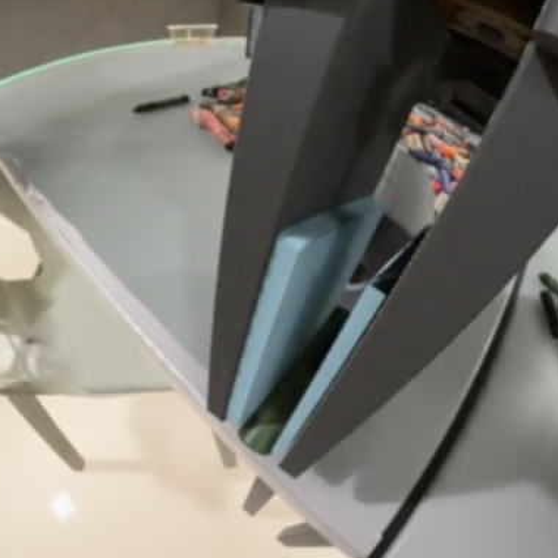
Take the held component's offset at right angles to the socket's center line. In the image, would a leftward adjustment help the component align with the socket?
Yes

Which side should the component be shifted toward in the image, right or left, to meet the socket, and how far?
Left, 4.0 mm

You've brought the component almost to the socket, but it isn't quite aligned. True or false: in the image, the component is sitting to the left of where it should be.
False

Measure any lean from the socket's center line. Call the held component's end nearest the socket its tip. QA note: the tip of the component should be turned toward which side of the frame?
Left

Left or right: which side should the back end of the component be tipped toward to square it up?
Right

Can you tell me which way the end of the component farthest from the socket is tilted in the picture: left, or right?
Left

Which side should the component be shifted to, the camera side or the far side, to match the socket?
The camera side, 2.9 mm.

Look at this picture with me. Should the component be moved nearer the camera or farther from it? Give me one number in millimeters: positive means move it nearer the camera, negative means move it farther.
+2.9 mm

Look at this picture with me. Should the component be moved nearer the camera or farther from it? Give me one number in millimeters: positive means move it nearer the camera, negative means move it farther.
+2.9 mm

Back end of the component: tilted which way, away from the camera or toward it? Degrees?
Away from the camera, 19.9°
